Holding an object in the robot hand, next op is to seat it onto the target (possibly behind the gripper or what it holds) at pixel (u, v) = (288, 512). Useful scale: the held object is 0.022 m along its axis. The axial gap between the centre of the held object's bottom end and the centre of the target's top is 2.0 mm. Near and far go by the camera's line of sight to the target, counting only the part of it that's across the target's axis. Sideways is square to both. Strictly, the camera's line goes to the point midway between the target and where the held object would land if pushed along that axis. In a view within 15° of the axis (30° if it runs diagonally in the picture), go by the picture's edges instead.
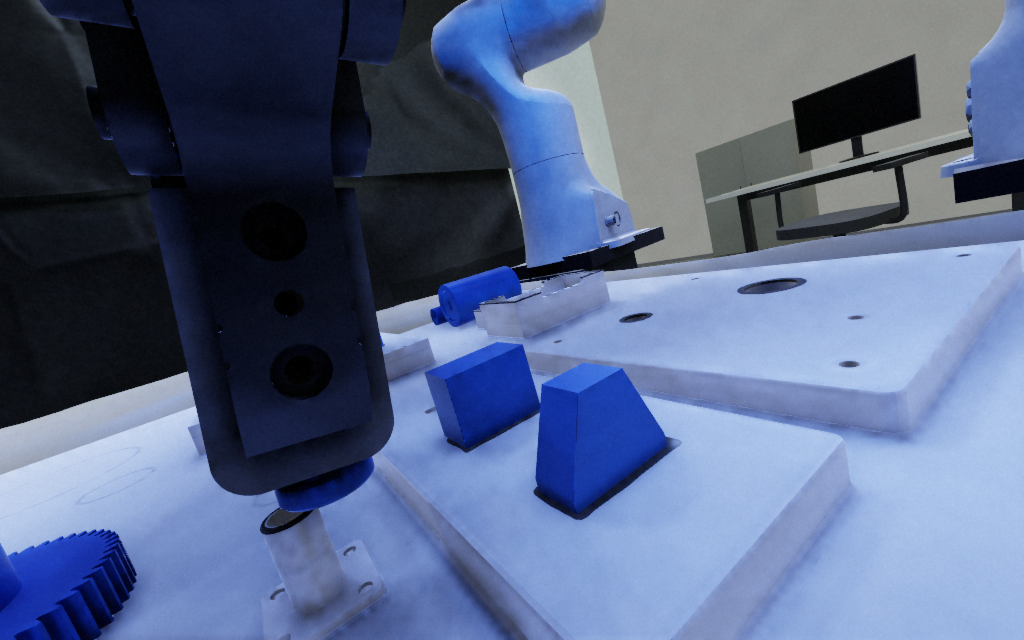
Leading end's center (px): [329, 485]
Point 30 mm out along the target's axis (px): [215, 336]
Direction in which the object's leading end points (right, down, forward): [0.21, 0.97, 0.14]
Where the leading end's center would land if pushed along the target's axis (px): [333, 496]

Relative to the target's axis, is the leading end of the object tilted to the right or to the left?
Left

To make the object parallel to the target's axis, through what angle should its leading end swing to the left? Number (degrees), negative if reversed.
-3
